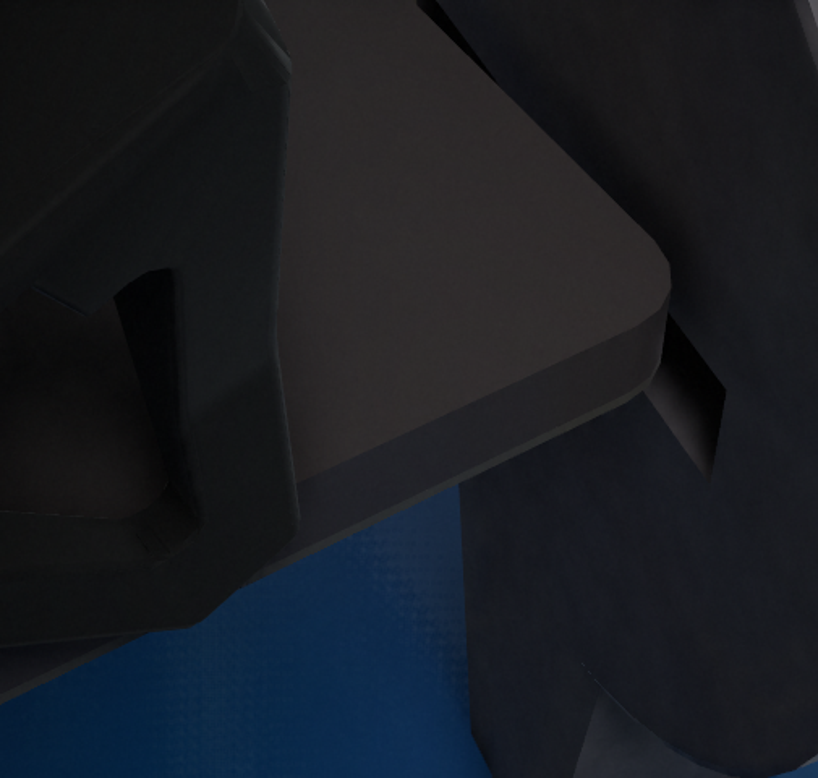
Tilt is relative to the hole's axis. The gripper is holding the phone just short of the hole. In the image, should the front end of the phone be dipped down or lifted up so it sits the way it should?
down

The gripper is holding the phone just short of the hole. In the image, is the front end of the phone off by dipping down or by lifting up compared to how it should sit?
up

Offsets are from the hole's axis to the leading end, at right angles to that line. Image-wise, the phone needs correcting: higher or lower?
Lower

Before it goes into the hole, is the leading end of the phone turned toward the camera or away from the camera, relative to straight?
away

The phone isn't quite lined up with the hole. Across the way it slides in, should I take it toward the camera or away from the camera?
away
